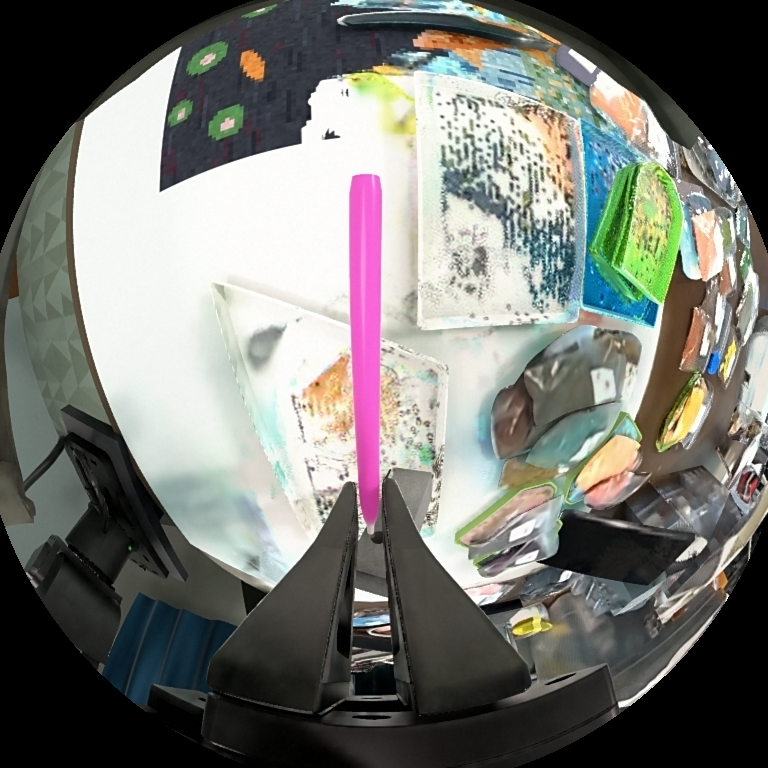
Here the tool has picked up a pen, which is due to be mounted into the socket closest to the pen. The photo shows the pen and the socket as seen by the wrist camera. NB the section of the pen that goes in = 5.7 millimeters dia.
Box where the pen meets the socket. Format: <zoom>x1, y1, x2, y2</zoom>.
<zoom>320, 470, 420, 570</zoom>
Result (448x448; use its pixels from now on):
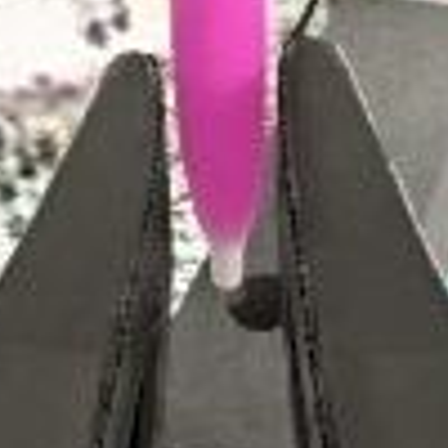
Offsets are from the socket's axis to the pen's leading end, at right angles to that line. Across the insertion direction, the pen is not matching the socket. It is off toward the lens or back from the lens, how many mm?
Back from the lens, 2.1 mm.
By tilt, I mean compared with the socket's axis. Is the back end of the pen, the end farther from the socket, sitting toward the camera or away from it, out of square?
Toward the camera
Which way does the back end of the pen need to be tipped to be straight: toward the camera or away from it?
The back end needs to be tipped away from the camera.
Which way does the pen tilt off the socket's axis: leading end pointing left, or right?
left
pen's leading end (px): [227, 276]
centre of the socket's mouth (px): [263, 302]
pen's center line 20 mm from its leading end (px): [222, 155]
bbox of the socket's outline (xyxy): [226, 273, 300, 331]
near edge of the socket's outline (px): [270, 330]
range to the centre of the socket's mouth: 12.4 cm
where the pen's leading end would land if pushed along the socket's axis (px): [230, 291]
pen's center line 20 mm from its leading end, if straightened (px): [195, 138]
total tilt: 8.7°
